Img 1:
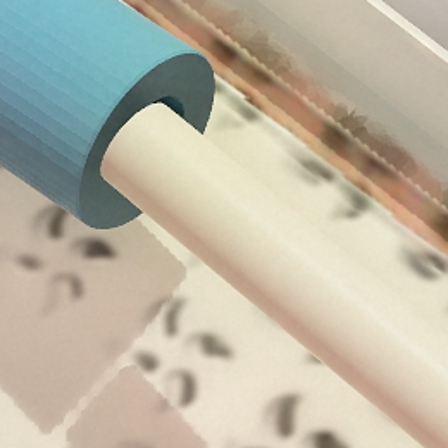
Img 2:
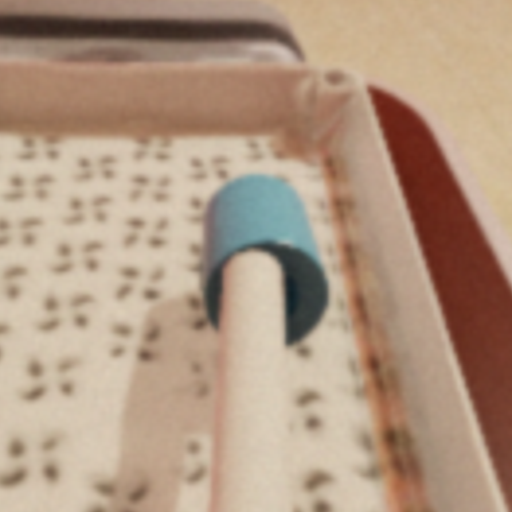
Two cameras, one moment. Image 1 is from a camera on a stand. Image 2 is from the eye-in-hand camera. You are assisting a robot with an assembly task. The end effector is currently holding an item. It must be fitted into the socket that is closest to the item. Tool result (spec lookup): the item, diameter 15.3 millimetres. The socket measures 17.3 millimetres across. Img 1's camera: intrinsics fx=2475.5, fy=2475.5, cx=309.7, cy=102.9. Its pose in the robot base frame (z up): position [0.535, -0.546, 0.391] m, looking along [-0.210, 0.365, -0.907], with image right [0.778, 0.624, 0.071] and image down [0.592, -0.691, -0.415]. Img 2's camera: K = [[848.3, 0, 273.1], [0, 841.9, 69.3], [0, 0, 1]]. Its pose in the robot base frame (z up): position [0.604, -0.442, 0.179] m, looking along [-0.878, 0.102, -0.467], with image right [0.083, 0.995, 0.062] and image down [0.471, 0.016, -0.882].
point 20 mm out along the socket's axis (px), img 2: [273, 339]
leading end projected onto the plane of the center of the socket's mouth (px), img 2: [252, 270]
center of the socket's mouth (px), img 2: [267, 297]

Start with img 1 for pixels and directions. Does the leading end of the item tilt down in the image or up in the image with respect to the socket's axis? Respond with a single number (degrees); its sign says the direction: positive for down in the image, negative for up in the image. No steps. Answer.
-6
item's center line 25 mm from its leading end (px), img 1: [248, 235]
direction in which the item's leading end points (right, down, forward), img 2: [-0.02, -0.35, 0.94]

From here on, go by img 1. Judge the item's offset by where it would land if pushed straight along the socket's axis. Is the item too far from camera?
No

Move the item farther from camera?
Yes
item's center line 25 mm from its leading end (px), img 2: [252, 337]
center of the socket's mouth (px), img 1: [148, 141]

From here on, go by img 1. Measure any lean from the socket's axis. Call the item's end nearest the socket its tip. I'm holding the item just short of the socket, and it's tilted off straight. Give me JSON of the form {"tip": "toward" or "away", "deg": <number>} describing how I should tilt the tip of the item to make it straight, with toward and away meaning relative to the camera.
{"tip": "away", "deg": 4}
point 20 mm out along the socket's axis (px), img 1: [241, 203]
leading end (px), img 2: [252, 275]
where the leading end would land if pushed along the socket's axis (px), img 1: [123, 134]
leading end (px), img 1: [134, 141]
